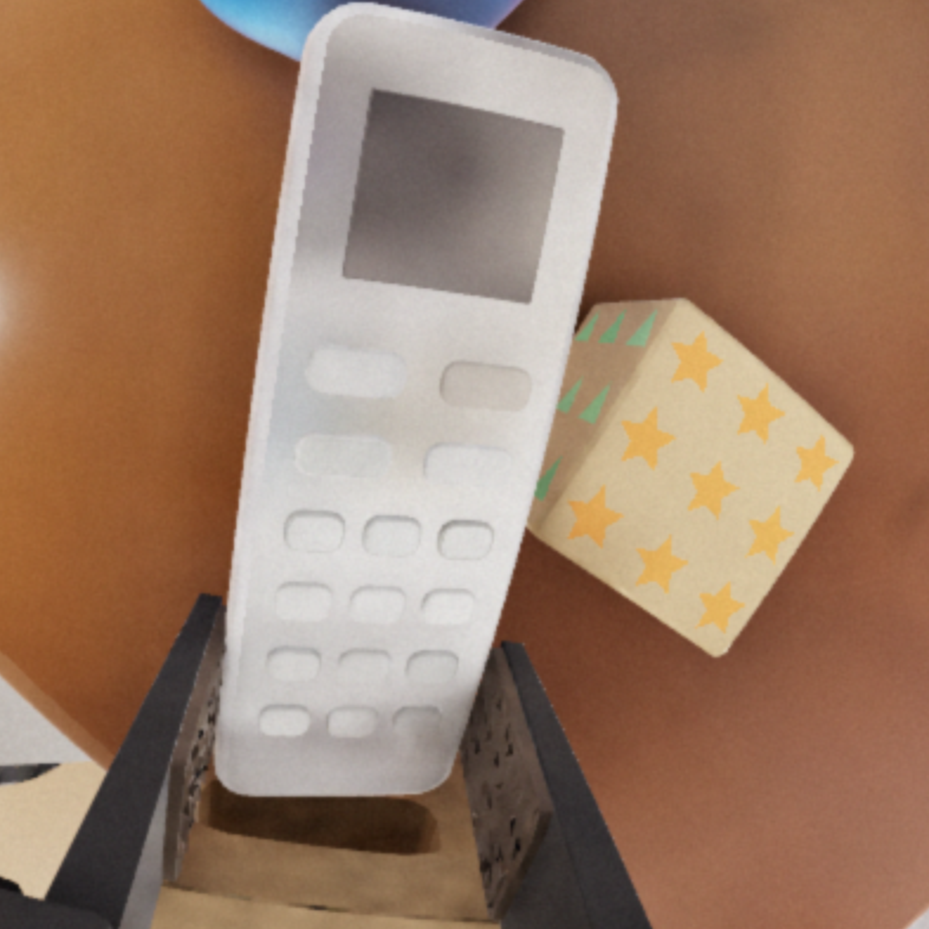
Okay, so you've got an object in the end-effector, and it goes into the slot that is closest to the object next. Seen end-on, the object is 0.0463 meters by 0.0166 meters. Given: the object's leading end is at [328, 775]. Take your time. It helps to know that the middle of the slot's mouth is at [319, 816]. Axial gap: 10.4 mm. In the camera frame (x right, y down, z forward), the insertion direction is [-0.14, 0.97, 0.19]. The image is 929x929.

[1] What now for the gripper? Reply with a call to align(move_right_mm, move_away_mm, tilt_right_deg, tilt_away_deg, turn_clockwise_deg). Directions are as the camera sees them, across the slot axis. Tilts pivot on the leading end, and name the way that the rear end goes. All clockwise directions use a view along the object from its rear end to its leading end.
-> align(-0.3, -0.2, -2, 12, 11)
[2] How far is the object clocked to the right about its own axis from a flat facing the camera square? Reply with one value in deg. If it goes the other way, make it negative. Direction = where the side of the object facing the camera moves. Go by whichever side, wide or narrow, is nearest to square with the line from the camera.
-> 17
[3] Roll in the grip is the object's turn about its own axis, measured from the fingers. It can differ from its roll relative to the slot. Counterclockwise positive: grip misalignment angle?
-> +11°
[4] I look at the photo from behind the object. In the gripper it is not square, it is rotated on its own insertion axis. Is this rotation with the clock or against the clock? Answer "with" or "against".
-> against
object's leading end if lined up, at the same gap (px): [326, 775]
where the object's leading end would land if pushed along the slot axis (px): [321, 816]
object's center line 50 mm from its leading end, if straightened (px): [367, 538]
